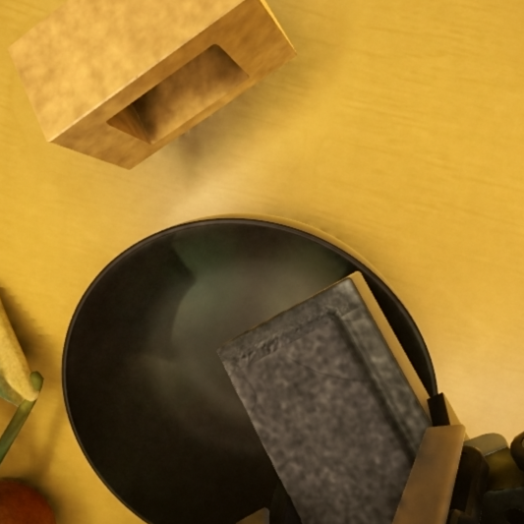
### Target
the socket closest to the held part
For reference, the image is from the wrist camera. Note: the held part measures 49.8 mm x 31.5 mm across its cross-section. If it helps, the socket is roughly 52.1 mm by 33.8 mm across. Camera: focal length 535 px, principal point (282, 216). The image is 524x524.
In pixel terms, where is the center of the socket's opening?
(180, 98)
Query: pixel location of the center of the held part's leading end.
(290, 307)
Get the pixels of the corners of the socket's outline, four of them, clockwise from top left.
(103, 122), (215, 42), (250, 77), (152, 145)
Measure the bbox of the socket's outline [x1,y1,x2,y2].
[103, 42, 250, 145]
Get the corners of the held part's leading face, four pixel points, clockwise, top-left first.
(213, 349), (243, 332), (359, 269), (349, 276)
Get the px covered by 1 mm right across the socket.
2.5
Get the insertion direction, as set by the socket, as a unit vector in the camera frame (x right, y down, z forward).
[-0.46, -0.85, 0.26]
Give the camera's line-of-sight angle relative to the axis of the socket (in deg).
59.1
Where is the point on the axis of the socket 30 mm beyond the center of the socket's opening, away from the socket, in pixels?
(213, 161)
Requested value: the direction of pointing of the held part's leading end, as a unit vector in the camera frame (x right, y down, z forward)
[-0.47, -0.87, 0.14]
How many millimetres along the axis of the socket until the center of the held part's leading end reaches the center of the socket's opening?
93.3 mm
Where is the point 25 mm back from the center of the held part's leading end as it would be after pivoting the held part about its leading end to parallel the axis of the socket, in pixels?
(325, 375)
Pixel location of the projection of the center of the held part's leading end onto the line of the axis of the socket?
(289, 309)
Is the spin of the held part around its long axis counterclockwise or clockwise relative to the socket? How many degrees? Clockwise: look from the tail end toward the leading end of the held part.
1.1° clockwise
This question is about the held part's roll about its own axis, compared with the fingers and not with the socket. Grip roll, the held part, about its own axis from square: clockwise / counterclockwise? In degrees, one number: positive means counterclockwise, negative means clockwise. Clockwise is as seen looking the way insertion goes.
-1.5
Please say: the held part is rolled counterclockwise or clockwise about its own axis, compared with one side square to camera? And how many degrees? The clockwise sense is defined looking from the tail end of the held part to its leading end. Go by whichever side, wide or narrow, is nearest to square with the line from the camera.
15.0° counterclockwise
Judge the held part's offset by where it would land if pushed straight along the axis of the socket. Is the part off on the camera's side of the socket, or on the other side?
the camera's side
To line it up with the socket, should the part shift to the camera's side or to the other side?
the other side
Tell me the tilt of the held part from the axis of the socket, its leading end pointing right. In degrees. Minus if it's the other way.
-0.5
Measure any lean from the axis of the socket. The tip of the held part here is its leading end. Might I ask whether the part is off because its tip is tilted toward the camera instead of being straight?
Yes
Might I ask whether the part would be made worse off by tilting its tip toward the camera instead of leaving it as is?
Yes
